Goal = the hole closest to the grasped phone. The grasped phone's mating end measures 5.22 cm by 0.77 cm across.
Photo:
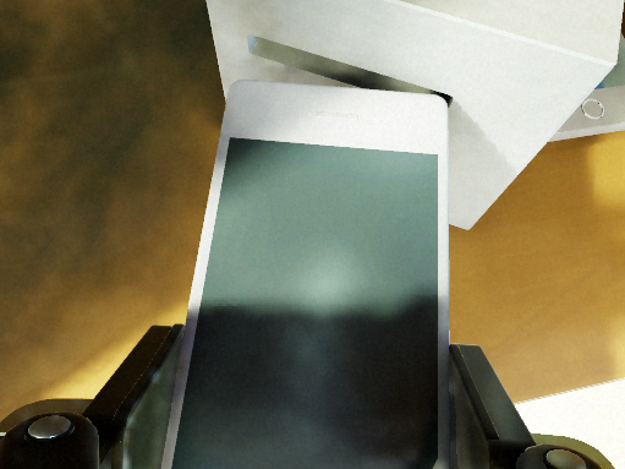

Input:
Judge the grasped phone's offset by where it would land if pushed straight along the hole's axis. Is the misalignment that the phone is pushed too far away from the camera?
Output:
No
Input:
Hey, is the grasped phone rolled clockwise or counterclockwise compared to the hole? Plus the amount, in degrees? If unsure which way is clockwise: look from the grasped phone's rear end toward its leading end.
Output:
counterclockwise, 1 deg
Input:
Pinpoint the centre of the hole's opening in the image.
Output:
(347, 74)
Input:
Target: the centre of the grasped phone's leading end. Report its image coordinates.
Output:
(339, 92)
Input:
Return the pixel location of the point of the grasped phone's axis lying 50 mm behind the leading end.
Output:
(321, 302)
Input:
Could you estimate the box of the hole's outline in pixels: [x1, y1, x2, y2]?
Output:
[246, 33, 454, 114]
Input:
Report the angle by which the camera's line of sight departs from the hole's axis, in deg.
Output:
59 deg
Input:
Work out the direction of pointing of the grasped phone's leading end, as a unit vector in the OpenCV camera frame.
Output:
[0.08, -0.88, 0.46]
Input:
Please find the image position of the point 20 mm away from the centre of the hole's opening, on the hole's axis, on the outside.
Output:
(322, 142)
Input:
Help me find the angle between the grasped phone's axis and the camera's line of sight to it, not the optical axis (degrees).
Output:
60 deg
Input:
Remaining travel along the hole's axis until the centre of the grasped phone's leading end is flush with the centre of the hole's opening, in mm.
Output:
7.1 mm
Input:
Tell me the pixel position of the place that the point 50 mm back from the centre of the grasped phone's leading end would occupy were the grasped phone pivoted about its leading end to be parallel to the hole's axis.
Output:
(267, 290)
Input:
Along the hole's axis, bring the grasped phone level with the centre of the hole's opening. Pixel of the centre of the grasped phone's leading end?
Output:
(348, 68)
